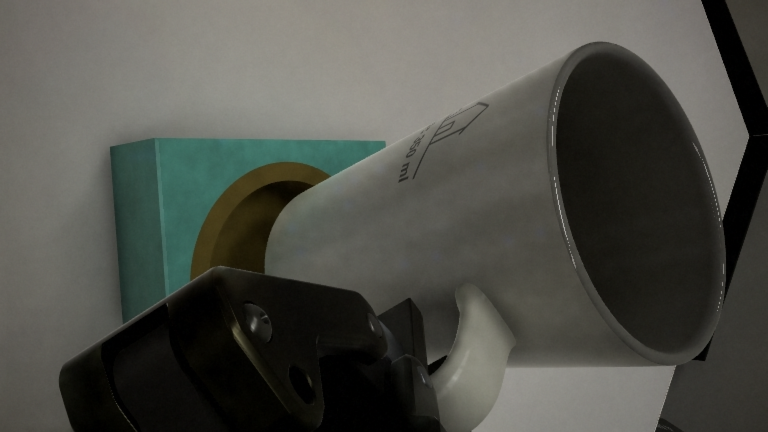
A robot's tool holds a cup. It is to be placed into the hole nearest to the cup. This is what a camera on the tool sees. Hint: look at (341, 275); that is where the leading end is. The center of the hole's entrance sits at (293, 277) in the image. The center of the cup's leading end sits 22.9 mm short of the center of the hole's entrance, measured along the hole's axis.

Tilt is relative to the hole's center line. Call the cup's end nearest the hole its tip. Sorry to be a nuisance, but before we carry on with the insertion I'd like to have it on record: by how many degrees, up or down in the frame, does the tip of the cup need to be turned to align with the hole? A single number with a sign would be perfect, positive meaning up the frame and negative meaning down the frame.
+11°
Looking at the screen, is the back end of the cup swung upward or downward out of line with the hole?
upward
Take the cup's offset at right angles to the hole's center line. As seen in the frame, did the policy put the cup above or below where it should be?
Above
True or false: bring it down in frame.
True
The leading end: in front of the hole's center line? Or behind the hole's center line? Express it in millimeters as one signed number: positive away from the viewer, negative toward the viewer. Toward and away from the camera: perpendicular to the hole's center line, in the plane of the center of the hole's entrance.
5.0
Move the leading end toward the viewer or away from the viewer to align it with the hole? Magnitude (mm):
toward, 5.0 mm
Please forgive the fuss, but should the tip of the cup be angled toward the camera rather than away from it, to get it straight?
Yes
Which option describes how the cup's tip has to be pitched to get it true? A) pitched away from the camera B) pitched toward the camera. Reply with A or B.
B
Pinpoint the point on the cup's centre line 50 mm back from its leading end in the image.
(434, 251)
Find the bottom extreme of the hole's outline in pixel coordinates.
(286, 375)
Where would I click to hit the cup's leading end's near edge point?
(262, 271)
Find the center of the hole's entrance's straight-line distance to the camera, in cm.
29.1 cm
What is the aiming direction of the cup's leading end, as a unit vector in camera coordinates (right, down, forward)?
[-0.66, 0.22, 0.72]
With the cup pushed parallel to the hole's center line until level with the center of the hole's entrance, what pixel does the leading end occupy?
(303, 273)
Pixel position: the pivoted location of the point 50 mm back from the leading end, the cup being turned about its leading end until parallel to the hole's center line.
(442, 280)
